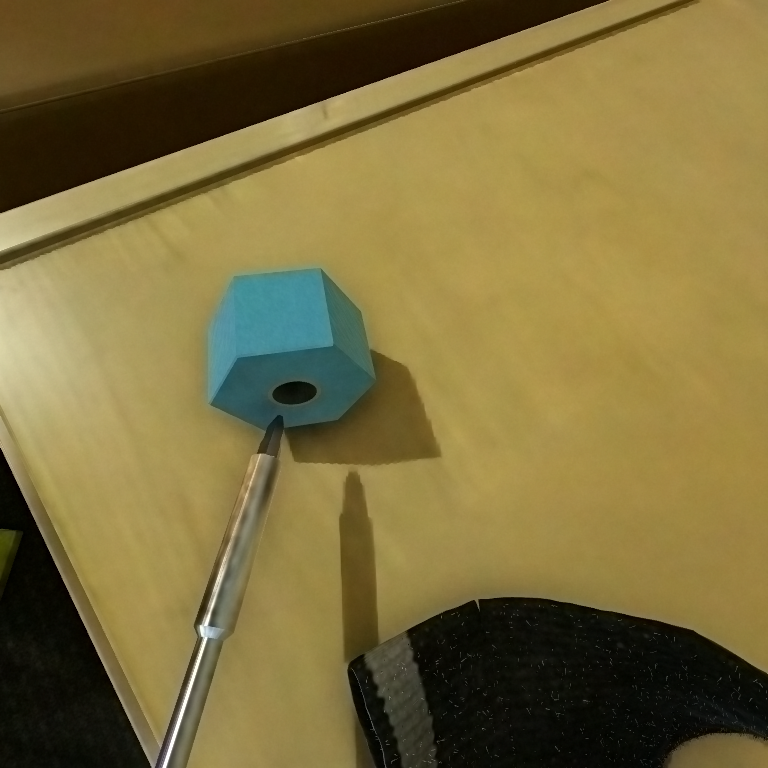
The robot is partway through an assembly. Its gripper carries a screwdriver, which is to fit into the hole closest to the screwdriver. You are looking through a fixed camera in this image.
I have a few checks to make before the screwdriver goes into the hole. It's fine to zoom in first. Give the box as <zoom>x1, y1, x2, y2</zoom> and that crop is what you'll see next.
<zoom>190, 380, 360, 550</zoom>
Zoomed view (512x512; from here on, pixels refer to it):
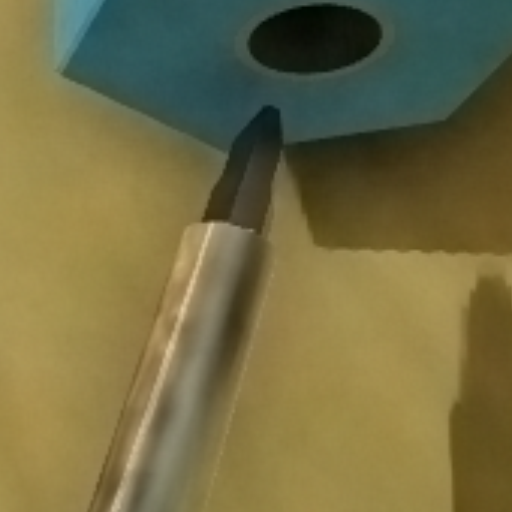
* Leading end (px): [272, 110]
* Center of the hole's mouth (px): [315, 40]
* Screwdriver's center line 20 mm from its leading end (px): [217, 286]
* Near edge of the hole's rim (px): [313, 4]
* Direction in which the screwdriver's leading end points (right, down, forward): [0.13, -0.79, 0.59]
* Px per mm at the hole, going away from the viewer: 5.0
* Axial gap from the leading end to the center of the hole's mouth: 5.8 mm
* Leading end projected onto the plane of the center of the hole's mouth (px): [267, 62]
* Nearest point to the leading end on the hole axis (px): [321, 88]

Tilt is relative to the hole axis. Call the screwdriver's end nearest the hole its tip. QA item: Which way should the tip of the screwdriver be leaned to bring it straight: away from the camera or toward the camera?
The tip should be leaned 3° toward the camera.

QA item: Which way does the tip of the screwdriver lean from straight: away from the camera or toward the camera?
The tip leans 3° away from the camera.

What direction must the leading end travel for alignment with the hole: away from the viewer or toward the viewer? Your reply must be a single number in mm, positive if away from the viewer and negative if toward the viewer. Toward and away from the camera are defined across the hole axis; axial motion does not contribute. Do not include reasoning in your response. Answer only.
-3.6

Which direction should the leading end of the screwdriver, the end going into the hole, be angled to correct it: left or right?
left

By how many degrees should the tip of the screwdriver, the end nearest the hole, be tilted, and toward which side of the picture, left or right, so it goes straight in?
19° to the left

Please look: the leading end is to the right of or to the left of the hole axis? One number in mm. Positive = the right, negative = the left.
-5.1

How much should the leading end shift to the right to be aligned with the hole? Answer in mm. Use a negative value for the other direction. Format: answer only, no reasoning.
5.1
